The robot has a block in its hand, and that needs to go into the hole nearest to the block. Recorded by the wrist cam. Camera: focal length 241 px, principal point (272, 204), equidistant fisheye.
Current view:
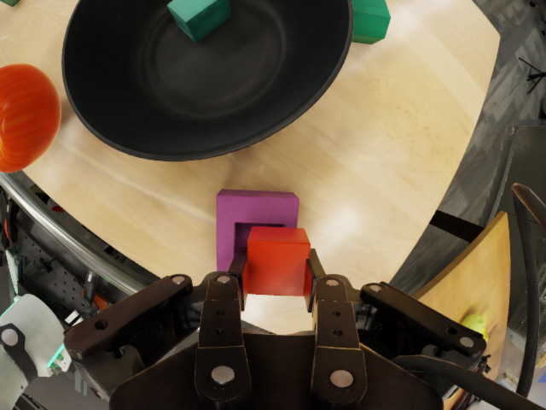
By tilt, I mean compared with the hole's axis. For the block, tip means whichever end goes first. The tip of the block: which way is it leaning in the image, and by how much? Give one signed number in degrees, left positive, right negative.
-5°
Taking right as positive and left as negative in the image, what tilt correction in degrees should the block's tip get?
-5°
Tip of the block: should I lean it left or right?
Left.
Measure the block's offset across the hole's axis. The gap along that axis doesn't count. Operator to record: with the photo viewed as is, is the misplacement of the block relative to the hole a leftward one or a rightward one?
Rightward
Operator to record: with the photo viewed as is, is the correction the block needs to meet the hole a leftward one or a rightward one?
Leftward
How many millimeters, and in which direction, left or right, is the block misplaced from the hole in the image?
11.1 mm, right
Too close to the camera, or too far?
Too far.
